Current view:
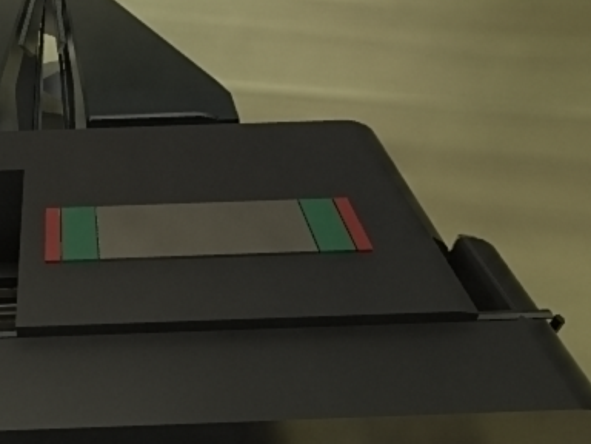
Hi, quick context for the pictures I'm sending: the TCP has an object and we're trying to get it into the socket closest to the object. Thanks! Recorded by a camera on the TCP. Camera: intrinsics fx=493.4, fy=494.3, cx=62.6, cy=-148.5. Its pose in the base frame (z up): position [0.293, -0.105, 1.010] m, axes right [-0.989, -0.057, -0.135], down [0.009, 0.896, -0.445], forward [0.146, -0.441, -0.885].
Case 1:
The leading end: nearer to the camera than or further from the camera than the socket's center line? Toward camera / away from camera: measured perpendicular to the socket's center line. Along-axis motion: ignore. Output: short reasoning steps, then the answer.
Leading end at (54,30), socket at (62,84)
Gap along the axis ≈ 10.5 mm
Pushed straight in, it lands at (55,63)
Its miss has a component of 20.7 px further from the camera
Scale that way ≈ 1.91 px/mm
Offset = 20.7 / 1.91 = 10.8 mm
So: further
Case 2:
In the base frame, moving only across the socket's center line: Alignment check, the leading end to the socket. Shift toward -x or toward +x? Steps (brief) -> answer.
Move to the right ≈ 1.9 mm, along [-0.98, -0.11, -0.14]
Move further from the camera ≈ -10.8 mm, along [0.18, -0.53, -0.83]
x: 1.9 × -0.98 + -10.8 × 0.18 = -3.8 mm
So: -x
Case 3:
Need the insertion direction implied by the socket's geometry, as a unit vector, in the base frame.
[-0.02, 0.84, -0.54]
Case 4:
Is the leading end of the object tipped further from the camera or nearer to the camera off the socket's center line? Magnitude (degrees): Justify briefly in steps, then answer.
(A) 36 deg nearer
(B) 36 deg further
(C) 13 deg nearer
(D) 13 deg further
If it were straight, the object would be seen about 64° from end-on
It's seen about 51° from end-on
Its tail end leans 64 - 51 = 13° nearer to the camera, so its leading end points further from the camera
So: D
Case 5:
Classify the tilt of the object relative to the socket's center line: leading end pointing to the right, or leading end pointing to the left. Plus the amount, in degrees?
0 deg
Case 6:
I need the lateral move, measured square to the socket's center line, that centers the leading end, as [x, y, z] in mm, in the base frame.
[-3.7, 5.5, 8.7]
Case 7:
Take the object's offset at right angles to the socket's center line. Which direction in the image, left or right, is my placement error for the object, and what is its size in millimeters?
Left, 1.9 mm
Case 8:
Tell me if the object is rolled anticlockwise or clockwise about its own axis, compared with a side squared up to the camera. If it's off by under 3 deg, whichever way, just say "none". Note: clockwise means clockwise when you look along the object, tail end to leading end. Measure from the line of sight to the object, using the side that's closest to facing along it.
clockwise
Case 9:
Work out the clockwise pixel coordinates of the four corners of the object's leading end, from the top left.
(49,21), (67,27), (58,39), (40,33)
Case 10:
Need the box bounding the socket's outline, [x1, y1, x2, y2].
[33, 68, 92, 102]
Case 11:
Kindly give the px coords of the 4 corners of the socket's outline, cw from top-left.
(33,84), (63,68), (92,84), (62,102)
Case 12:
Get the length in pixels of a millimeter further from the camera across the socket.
2.1
